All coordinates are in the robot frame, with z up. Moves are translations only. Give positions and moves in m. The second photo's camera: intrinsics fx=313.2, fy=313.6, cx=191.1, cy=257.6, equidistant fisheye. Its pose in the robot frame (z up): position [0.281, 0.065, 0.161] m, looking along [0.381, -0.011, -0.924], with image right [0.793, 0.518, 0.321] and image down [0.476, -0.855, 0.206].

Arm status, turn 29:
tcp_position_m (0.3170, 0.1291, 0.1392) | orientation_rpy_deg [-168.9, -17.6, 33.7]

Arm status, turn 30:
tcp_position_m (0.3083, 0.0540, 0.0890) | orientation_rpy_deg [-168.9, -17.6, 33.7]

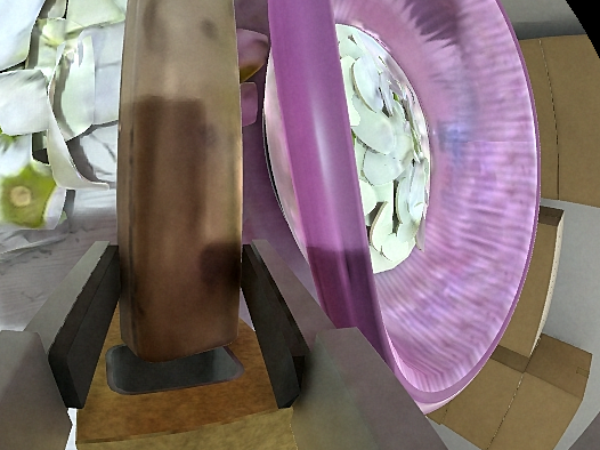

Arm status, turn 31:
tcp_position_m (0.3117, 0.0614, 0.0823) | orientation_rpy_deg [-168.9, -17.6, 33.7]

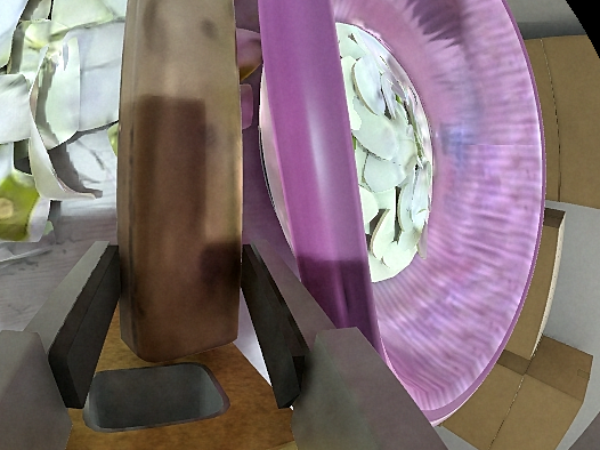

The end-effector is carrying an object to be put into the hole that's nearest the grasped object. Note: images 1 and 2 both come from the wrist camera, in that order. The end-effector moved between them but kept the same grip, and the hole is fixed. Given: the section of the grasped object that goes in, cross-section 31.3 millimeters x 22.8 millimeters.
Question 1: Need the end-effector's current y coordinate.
0.0614 m
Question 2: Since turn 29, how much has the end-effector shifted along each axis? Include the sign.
(-0.0053, -0.0677, -0.0569)
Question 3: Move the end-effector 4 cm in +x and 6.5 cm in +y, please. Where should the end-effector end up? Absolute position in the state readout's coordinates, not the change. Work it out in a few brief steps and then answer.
Now at (0.3117, 0.0614, 0.0823)
Move by (0.0400, 0.0650, 0.0000)
x: 0.3117 + 0.0400 = 0.3517
y: 0.0614 + 0.0650 = 0.1264
z: 0.0823 + 0.0000 = 0.0823
Final answer: (0.3517, 0.1264, 0.0823)
